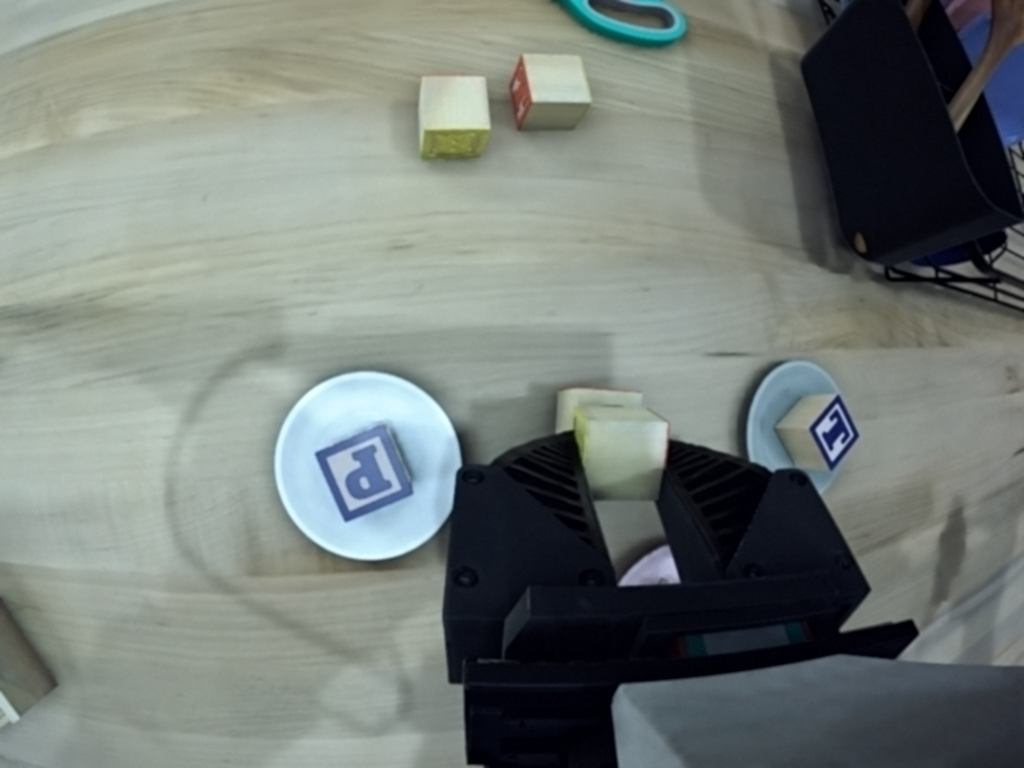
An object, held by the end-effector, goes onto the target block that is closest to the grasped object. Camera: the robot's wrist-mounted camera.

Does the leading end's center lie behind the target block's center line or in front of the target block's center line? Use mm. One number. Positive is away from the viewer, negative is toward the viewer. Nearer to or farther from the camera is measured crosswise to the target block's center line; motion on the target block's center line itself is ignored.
-2

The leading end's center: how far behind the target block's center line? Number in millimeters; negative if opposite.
-2

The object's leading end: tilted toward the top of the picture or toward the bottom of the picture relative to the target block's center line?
Up

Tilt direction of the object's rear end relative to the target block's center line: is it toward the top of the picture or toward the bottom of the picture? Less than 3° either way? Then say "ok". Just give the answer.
Down

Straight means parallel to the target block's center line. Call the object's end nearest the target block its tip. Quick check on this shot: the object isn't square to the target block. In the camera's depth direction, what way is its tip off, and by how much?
Away from the camera, 9°

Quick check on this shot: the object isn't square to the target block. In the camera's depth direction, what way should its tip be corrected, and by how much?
Toward the camera, 9°

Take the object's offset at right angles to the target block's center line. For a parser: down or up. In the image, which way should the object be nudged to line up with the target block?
up

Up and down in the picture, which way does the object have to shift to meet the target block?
Up
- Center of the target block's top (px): (609, 425)
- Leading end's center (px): (608, 442)
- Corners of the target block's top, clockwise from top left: (578, 386), (642, 390), (638, 462), (574, 460)
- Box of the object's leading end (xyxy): [568, 405, 647, 476]
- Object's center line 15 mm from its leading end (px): (616, 451)
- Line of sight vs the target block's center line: 23°
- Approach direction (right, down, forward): [-0.21, 0.05, 0.98]
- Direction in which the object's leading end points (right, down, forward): [-0.03, -0.14, 0.99]
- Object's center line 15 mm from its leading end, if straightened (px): (623, 444)
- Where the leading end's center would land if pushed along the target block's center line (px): (602, 441)
